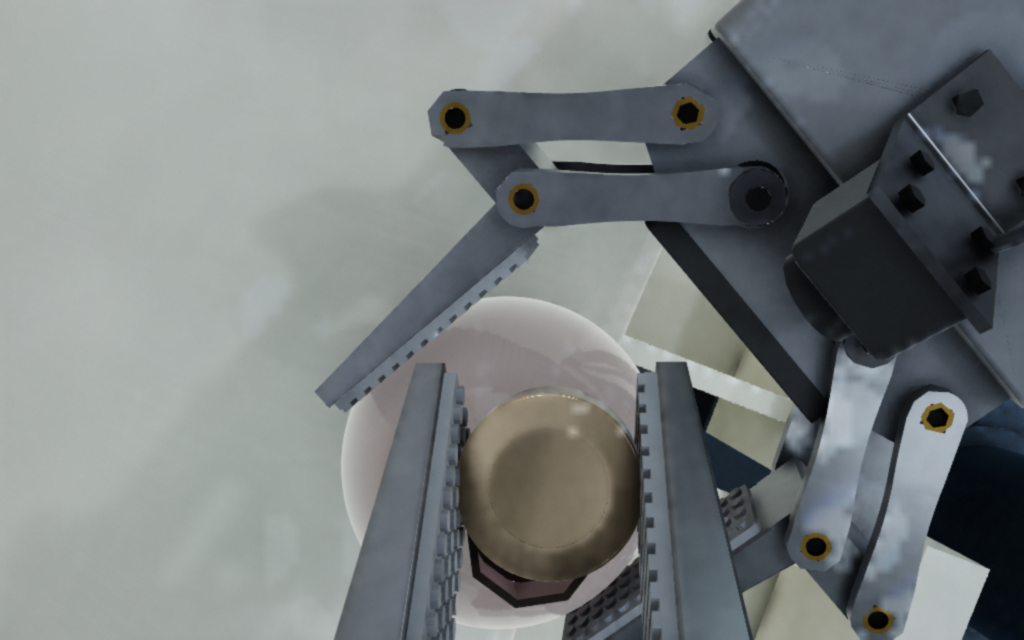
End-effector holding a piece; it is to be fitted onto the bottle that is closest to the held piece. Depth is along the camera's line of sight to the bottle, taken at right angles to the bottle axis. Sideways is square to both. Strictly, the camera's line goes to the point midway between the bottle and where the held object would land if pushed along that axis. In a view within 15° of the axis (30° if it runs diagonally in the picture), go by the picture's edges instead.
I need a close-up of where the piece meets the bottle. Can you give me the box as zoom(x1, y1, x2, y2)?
zoom(310, 220, 730, 640)
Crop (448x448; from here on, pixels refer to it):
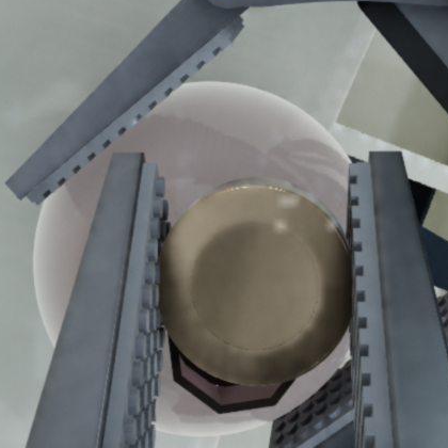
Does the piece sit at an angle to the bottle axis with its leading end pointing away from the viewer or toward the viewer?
Away
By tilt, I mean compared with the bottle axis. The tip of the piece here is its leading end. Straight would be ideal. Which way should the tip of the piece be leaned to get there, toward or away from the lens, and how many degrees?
Toward the lens, 6.4°
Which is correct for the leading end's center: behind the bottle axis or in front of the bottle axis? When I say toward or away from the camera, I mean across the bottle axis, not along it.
In front
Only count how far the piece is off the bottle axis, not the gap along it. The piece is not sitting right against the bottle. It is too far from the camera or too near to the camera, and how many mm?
Too near to the camera, by 10 mm.
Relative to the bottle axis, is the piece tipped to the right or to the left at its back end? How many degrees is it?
7.6° left
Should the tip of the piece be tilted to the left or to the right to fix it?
The tip should be tilted to the left.
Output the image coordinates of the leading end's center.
(259, 269)
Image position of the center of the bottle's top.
(239, 342)
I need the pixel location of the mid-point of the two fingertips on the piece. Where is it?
(257, 218)
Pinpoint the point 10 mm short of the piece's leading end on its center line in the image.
(256, 280)
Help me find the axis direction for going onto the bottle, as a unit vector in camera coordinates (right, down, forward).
[-0.08, -0.05, 1.00]
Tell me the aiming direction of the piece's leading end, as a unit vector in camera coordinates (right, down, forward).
[0.08, 0.00, 1.00]
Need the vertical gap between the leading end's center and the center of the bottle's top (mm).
3
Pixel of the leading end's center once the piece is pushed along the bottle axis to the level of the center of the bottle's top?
(257, 266)
